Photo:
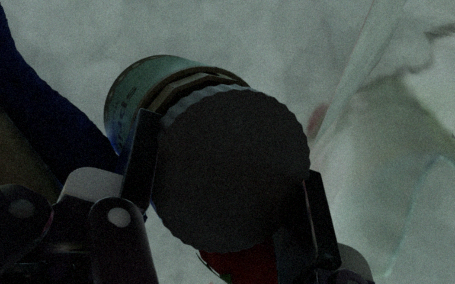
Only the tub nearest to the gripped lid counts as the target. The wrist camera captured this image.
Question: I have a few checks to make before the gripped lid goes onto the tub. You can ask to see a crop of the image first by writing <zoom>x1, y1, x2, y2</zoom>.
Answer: <zoom>120, 20, 380, 280</zoom>
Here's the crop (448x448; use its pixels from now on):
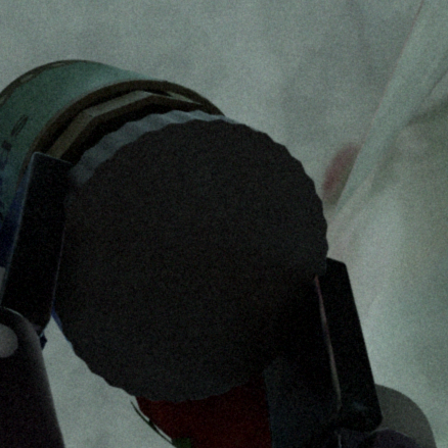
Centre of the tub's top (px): (156, 213)
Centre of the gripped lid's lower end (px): (177, 248)
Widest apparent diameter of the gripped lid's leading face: 280 px
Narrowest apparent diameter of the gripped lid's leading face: 250 px
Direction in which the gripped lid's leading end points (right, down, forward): [-0.35, -0.25, 0.90]
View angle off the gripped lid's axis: 27°
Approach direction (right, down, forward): [-0.41, -0.23, 0.88]
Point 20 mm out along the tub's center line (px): (205, 243)
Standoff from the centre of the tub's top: 6.8 mm
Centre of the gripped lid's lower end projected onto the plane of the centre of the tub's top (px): (162, 238)
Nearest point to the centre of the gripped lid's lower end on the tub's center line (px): (171, 222)
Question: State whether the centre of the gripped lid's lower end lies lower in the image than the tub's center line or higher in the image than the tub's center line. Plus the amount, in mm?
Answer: Lower, 4.8 mm
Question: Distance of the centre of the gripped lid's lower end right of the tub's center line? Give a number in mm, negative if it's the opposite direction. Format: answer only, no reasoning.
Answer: 1.1
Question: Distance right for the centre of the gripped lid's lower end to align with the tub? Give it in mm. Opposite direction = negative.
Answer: -1.1
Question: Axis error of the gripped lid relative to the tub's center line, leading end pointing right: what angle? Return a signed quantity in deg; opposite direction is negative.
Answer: 4
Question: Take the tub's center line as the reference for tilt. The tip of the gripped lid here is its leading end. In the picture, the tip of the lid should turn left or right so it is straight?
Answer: left
